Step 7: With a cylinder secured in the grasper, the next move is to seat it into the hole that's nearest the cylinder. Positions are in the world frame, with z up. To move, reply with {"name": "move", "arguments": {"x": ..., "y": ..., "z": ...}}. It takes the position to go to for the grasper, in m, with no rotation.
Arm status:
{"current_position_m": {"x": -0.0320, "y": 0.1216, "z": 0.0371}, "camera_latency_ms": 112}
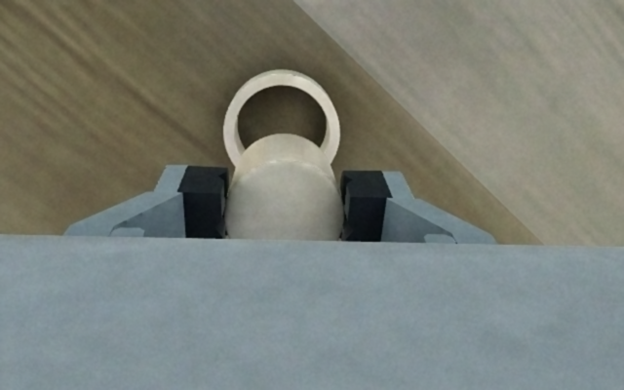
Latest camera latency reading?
112 ms
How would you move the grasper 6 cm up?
{"name": "move", "arguments": {"x": -0.0320, "y": 0.1216, "z": 0.0971}}
